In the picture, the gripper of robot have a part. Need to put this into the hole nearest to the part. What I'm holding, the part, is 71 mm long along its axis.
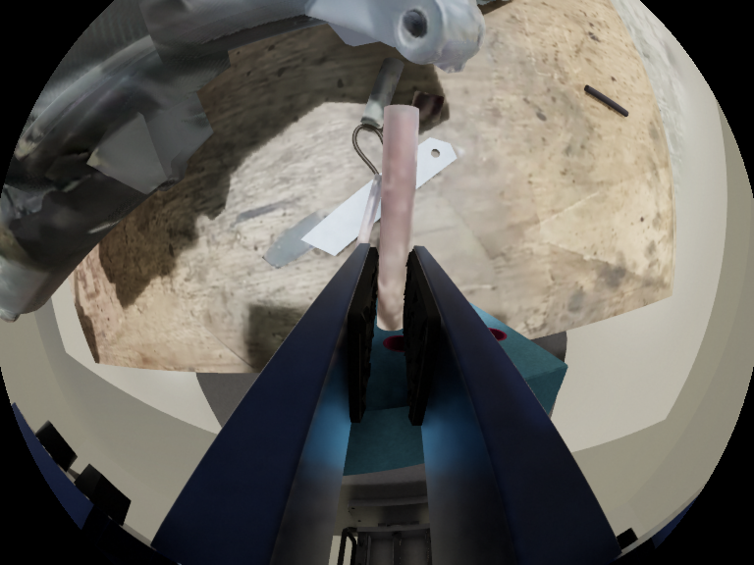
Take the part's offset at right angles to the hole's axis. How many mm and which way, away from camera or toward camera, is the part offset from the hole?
3.3 mm away from the camera.
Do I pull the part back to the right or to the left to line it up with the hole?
right
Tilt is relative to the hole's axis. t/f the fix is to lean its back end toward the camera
false
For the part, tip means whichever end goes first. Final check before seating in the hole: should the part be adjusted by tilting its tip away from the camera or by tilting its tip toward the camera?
It should be adjusted by tilting its tip 8.5° toward the camera.
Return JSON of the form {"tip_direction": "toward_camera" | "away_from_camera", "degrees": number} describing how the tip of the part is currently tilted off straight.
{"tip_direction": "away_from_camera", "degrees": 8.5}
